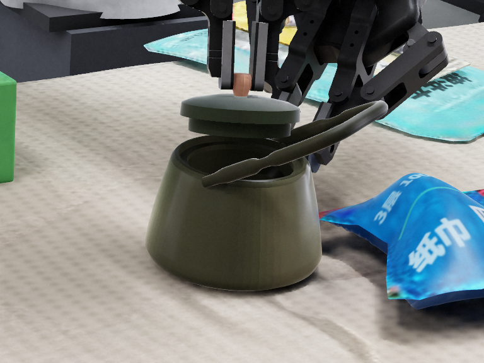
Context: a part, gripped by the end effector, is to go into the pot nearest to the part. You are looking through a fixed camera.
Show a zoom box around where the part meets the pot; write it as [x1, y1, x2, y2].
[120, 20, 330, 230]
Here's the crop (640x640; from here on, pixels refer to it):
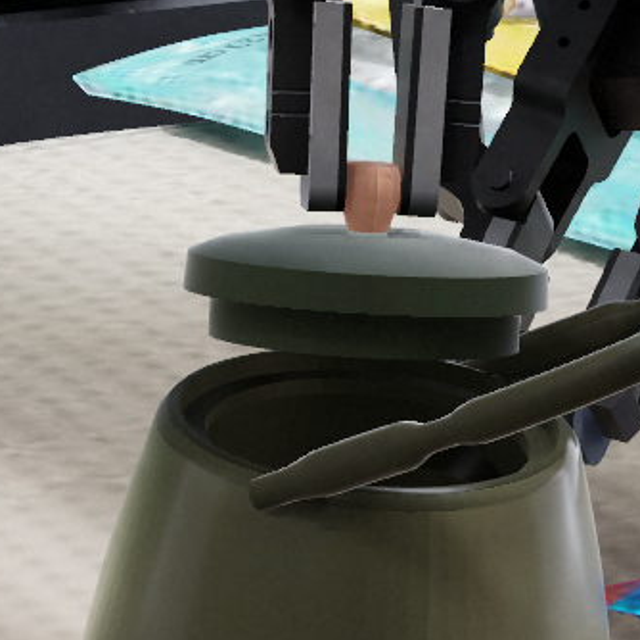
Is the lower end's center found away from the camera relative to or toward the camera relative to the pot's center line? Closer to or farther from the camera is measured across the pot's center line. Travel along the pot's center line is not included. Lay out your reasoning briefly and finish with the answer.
Lower end at (363, 341), pot at (369, 416)
Gap along the axis ≈ 12.9 mm
Pushed straight in, it lands at (357, 408)
Its miss has a component of 7.0 px away from the camera
Scale that way ≈ 1.95 px/mm
Offset = 7.0 / 1.95 = 3.6 mm
So: away
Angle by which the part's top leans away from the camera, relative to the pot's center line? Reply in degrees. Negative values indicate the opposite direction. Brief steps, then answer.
If it were straight, the part would be seen about 70° from end-on
It's seen about 84° from end-on
Its top leans 84 - 70 = 14° away from the camera, so its lower end points toward the camera
So: 14
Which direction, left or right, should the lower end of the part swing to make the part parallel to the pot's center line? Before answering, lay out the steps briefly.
Lower end at (363, 341)
30 mm back along its center line: (372, 175)
If it were straight, that would be at (376, 183)
The difference has a component of 5.0 px left
At about 5.58 px/mm, that's 5.0 / 5.58 = 0.9 mm
Its top leans asin(0.9 / 30) = 2° that way, so its lower end points right
So: left
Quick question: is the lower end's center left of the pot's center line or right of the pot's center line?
left
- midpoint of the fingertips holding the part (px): (368, 168)
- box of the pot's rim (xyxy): [180, 350, 559, 487]
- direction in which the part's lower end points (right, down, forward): [-0.06, 0.99, 0.13]
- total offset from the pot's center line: 4.3 mm
